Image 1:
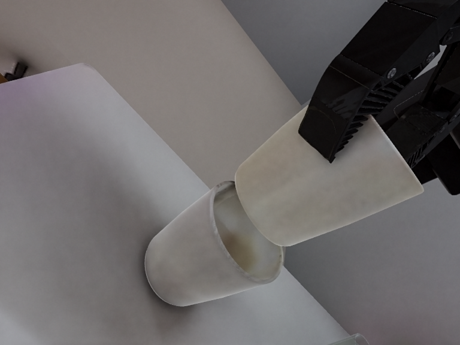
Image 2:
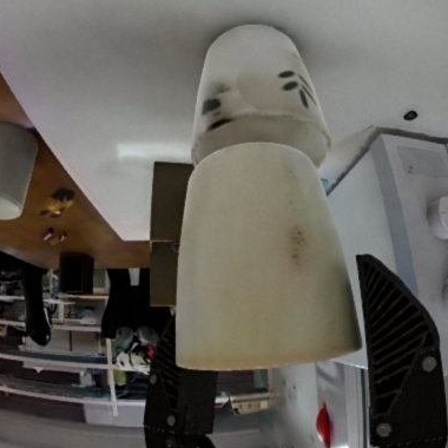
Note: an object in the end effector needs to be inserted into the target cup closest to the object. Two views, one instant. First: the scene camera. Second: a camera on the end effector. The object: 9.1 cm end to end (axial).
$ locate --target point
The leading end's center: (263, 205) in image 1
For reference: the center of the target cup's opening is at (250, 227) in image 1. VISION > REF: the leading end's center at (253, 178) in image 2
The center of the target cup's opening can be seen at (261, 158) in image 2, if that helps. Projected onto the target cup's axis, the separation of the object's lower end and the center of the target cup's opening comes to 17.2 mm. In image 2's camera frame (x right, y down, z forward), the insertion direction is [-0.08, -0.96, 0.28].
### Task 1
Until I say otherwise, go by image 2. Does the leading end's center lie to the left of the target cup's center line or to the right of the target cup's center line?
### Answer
left
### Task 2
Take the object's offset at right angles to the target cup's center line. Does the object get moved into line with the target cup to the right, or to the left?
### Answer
right
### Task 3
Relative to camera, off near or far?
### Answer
Near
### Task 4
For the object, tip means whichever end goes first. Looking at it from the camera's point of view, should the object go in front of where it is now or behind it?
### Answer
behind
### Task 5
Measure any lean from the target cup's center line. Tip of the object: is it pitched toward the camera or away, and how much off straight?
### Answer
Away, 4°
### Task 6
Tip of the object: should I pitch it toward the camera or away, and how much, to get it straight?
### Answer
Toward, 4°
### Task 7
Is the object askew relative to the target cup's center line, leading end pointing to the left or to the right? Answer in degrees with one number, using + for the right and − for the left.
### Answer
-1
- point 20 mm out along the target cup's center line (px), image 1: (271, 216)
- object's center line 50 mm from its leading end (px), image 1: (322, 169)
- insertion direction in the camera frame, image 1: [-0.72, 0.49, 0.49]
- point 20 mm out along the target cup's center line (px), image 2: (264, 188)
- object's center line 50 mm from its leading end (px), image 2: (261, 271)
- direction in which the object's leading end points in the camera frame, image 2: [-0.09, -0.93, 0.35]
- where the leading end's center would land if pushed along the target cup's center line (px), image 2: (251, 151)
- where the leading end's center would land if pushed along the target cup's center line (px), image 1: (245, 215)
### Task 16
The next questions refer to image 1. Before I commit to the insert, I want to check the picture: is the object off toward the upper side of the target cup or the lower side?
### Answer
It's off toward the upper side in the picture.
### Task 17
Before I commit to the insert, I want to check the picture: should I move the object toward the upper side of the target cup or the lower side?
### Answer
Move it toward the lower side in the picture.
